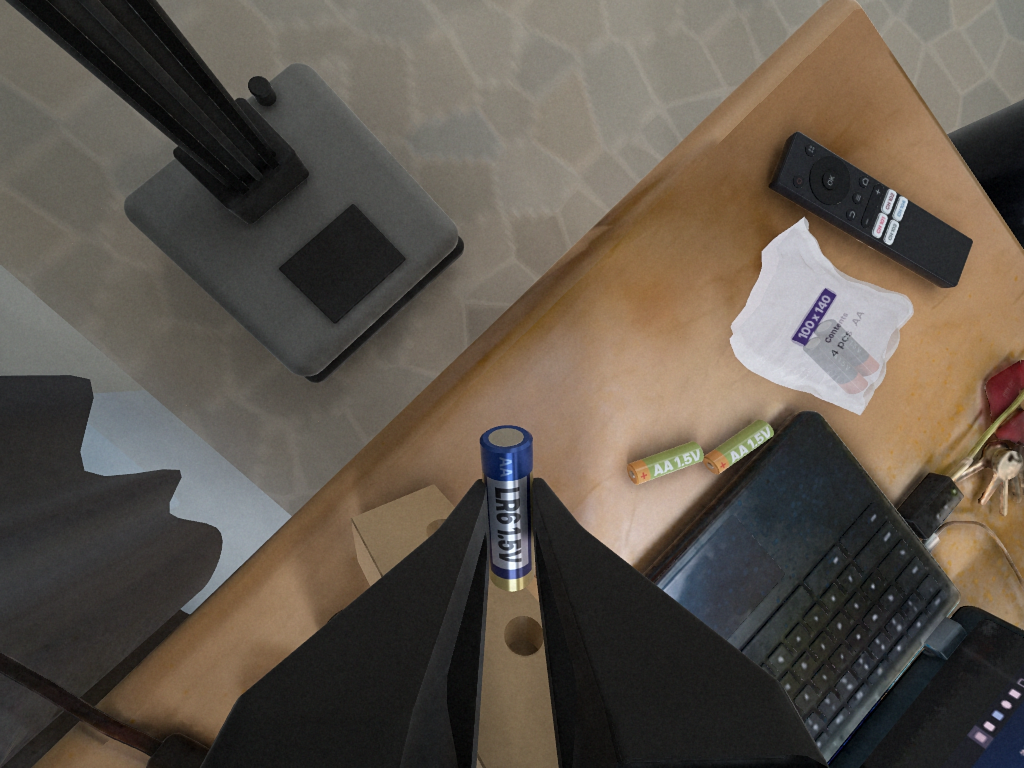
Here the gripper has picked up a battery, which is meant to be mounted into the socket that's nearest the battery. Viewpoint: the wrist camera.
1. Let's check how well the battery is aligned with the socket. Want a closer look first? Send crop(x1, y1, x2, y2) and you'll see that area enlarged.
crop(340, 440, 660, 760)
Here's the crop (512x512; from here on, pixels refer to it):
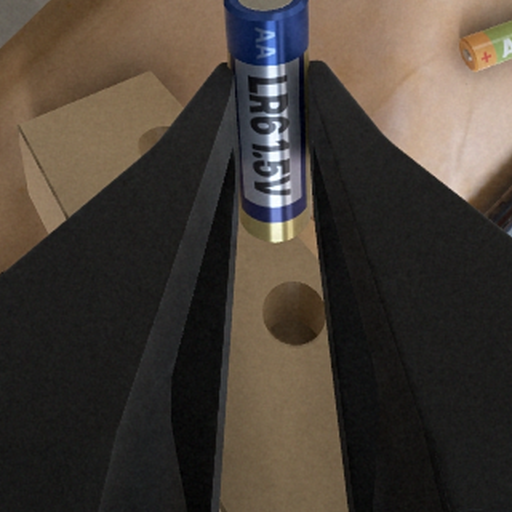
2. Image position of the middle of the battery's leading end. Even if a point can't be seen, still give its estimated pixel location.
x=275, y=214
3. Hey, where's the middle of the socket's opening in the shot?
x=294, y=311
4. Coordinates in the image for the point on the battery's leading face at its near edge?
x=272, y=246
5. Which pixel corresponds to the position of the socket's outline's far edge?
x=295, y=281
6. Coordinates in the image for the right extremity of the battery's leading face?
x=311, y=216
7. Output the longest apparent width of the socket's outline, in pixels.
65 px
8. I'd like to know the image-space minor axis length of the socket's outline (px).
62 px
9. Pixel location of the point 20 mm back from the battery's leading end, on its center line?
x=272, y=136
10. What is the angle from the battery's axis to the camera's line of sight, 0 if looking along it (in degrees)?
41°
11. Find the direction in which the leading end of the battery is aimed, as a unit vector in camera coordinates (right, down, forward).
[0.03, 0.92, 0.38]
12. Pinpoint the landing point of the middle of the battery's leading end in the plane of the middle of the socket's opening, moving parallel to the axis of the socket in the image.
x=269, y=344
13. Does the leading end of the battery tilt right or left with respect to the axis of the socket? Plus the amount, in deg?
right, 4°
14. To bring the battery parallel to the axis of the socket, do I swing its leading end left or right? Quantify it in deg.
left, 4°
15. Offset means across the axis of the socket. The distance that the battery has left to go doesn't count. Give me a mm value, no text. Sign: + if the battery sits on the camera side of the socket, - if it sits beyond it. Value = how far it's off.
7.8
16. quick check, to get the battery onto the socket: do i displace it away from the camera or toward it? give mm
away from the camera, 7.8 mm
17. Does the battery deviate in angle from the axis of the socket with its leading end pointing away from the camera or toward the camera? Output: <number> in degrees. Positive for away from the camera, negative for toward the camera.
-1
